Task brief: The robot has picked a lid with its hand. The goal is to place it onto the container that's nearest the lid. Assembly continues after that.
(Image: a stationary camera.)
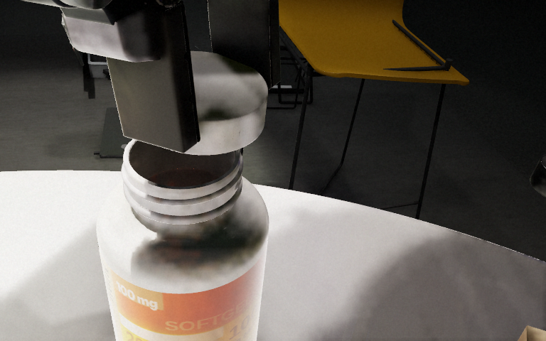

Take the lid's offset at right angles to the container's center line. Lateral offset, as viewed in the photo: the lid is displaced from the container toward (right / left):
Right
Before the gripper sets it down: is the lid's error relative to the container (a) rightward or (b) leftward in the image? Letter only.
a
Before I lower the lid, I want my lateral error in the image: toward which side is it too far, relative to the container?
The right.
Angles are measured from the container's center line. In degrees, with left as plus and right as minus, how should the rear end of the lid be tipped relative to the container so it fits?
+3°
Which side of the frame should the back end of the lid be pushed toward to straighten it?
Left
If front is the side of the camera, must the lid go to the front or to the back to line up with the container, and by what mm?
To the front, 7 mm.
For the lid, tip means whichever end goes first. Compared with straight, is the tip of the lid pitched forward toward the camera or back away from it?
The tip is pitched back away from the camera.
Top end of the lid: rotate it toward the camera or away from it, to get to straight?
Away
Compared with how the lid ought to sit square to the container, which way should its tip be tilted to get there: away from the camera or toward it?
Toward it
